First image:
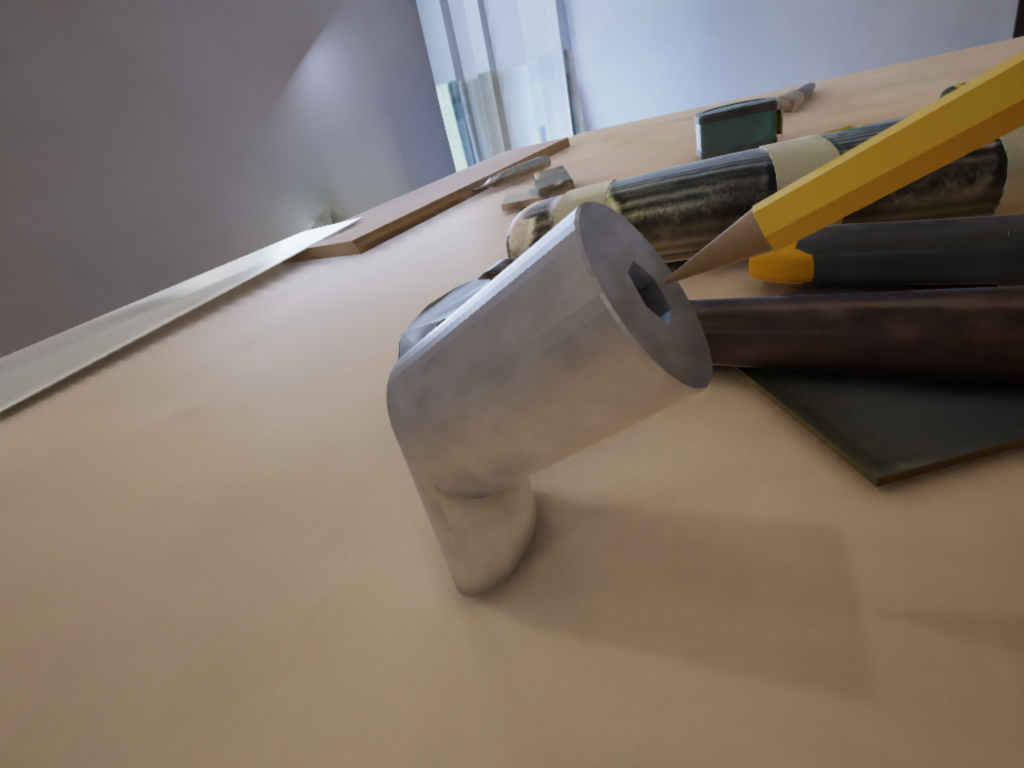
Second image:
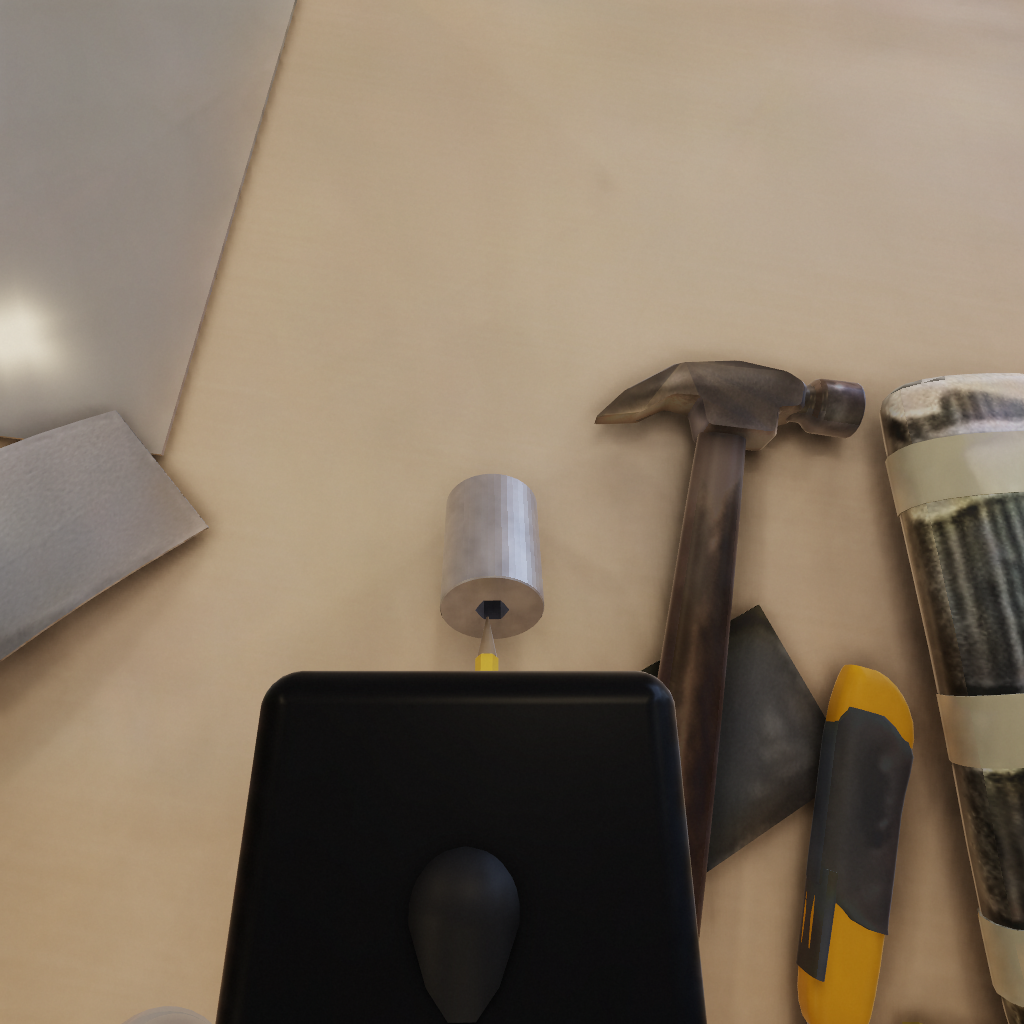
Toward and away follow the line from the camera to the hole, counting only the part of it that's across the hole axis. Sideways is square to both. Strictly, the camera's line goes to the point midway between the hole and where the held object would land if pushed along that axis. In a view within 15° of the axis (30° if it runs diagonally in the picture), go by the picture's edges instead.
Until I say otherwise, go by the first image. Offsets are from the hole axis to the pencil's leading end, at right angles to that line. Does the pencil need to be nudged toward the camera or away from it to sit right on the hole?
Away from it
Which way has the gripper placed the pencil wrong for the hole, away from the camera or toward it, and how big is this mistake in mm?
Toward the camera, 2 mm.
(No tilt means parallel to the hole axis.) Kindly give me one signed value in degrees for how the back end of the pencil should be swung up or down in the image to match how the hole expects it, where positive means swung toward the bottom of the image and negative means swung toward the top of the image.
-5.0°
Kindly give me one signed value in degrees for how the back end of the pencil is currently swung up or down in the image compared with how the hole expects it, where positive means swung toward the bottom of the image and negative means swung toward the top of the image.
+5.0°
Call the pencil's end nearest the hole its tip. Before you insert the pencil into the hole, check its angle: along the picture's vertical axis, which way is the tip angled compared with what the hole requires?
Up
